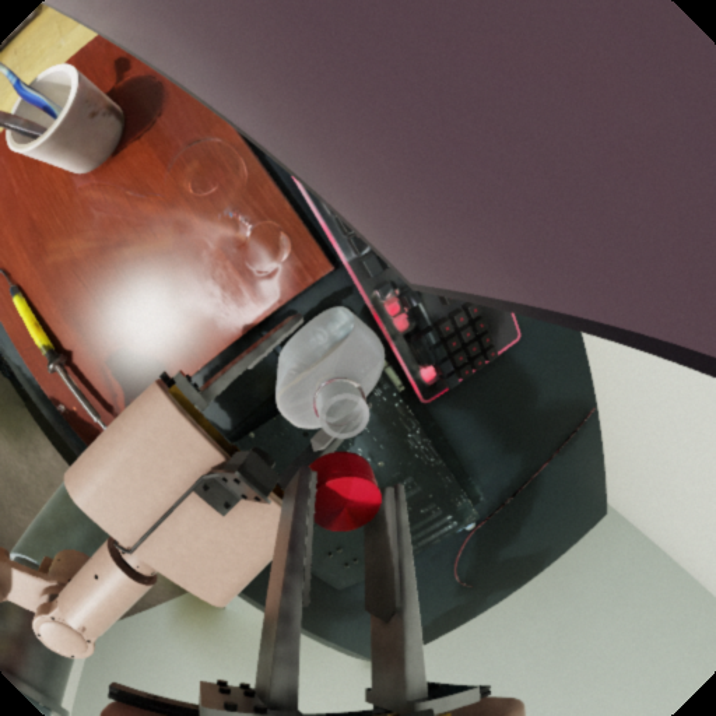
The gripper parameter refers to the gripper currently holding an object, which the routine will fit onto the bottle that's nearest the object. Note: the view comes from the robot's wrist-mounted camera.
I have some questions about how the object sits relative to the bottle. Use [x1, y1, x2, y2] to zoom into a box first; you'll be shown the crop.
[220, 340, 390, 510]
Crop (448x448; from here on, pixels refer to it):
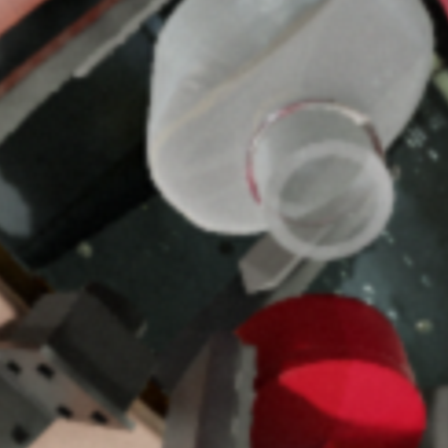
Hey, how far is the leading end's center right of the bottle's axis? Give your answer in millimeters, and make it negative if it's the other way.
-11.5
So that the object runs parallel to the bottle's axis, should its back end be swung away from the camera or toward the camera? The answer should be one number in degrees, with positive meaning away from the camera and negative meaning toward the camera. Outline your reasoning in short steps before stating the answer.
If it were straight, the object would be seen about 38° from end-on
It's seen about 38° from end-on
Its back end leans 38 - 38 = 0°
=> 0
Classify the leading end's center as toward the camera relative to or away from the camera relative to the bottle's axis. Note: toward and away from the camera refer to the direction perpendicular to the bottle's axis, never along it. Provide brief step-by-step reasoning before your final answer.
Leading end at (313,368), bottle at (329,202)
Gap along the axis ≈ 28.9 mm
Pushed straight on, it lands at (290,280)
Its miss has a component of 64.0 px away from the camera
Scale that way ≈ 4.51 px/mm
Offset = 64.0 / 4.51 = 14.2 mm
=> Away
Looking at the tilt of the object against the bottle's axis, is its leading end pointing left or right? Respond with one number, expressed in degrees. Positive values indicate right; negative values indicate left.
1
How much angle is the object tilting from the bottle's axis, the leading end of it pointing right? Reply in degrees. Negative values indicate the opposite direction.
1
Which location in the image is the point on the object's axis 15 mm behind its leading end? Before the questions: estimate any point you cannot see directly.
(327,426)
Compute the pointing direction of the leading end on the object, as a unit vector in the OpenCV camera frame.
[-0.20, -0.28, 0.94]
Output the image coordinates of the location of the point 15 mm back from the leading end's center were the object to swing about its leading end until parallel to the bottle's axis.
(328,426)
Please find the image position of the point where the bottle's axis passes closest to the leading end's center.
(359,281)
